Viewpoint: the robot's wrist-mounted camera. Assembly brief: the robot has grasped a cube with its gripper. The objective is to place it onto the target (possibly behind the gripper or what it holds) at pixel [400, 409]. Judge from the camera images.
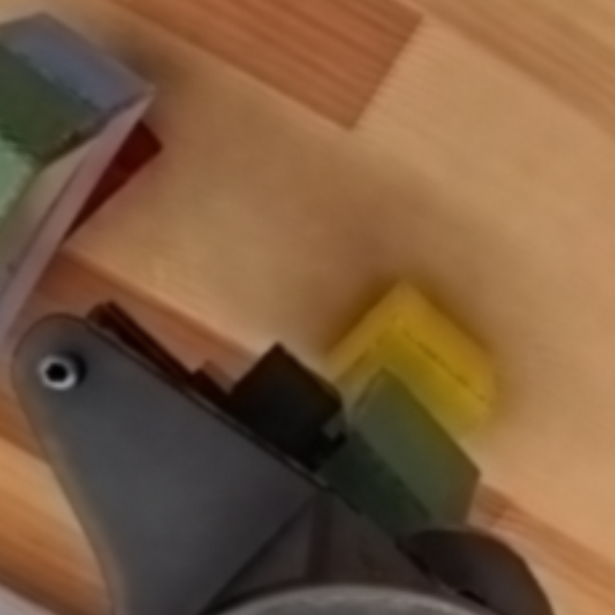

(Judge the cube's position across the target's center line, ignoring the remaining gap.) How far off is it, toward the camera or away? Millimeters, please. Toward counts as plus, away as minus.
+4 mm

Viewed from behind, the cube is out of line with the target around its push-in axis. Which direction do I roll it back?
Counterclockwise

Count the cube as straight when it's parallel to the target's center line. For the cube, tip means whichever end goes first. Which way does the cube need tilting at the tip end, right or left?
Left

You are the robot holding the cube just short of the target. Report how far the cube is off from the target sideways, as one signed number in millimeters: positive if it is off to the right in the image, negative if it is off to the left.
-3 mm

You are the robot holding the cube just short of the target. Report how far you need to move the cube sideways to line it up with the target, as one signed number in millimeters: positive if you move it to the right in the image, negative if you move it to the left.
+3 mm

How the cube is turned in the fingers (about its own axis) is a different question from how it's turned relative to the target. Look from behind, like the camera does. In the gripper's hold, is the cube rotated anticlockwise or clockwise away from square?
It's rotated clockwise by 5 degrees.

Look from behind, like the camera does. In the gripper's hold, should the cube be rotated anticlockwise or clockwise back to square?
It should be rotated anticlockwise by 5 degrees.
